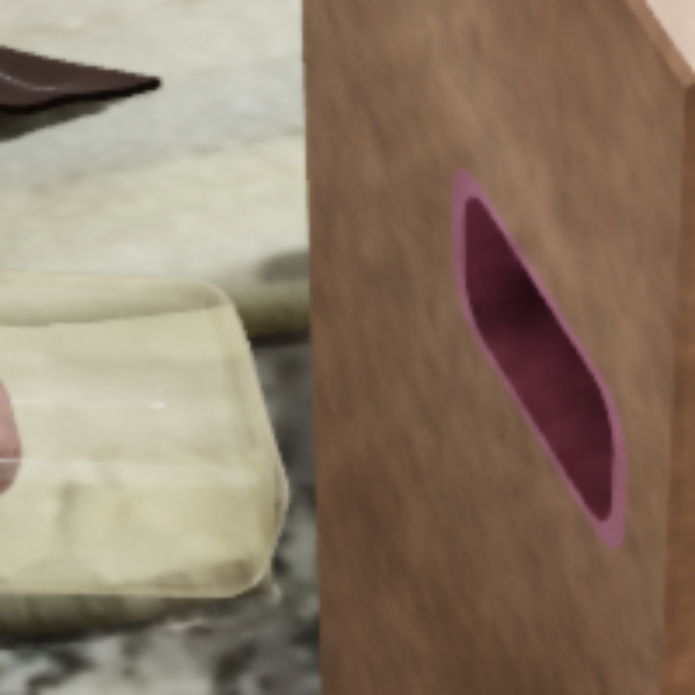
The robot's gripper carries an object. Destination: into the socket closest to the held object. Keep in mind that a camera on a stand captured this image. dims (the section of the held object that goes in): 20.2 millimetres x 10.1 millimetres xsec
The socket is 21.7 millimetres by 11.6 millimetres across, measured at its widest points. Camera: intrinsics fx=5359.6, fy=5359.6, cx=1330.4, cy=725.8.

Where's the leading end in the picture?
(254, 438)

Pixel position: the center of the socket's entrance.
(537, 358)

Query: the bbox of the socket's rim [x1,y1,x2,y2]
[464, 173, 614, 544]

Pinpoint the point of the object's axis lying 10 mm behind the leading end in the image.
(85, 431)

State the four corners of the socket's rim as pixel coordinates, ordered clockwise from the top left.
(464, 173), (614, 409), (610, 544), (464, 310)

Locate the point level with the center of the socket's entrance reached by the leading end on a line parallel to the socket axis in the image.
(548, 350)

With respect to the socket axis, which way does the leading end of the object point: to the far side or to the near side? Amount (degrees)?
far side, 4 degrees

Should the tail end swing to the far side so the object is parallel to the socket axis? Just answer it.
yes

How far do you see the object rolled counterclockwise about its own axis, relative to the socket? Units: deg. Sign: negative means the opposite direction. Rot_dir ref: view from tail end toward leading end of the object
0

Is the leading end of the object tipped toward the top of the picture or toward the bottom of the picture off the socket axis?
down

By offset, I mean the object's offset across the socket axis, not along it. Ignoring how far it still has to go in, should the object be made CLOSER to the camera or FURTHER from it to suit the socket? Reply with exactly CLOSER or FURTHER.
FURTHER

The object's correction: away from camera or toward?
Away from the camera.
